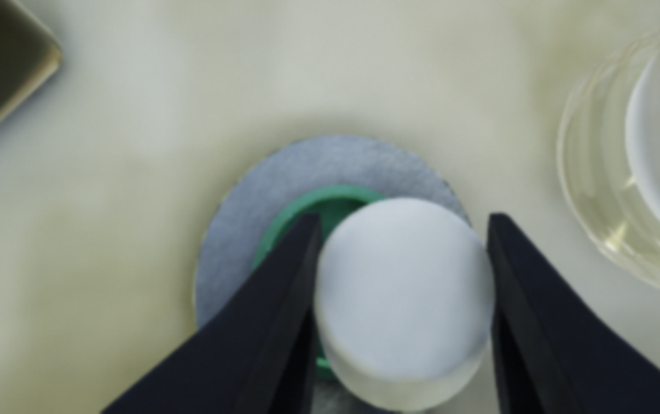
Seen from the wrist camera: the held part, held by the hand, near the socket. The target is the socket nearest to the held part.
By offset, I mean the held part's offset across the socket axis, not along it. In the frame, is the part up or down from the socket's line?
It's down from the line in the frame.

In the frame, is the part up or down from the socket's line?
It's down from the line in the frame.

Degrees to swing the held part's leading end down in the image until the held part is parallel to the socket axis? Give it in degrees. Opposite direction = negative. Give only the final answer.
-25
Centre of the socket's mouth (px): [342, 277]
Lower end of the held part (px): [403, 313]
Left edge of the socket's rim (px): [261, 277]
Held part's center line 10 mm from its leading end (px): [403, 290]
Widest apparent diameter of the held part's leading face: 179 px
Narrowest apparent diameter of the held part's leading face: 170 px
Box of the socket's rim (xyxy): [261, 194, 420, 367]
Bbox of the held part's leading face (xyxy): [319, 233, 489, 411]
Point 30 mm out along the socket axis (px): [355, 284]
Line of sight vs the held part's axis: 20°

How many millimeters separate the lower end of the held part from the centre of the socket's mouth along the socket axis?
Hard to tell when looking along the axis: probably 5 to 19 mm. A look from the side would help.
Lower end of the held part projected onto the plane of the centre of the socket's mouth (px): [391, 305]
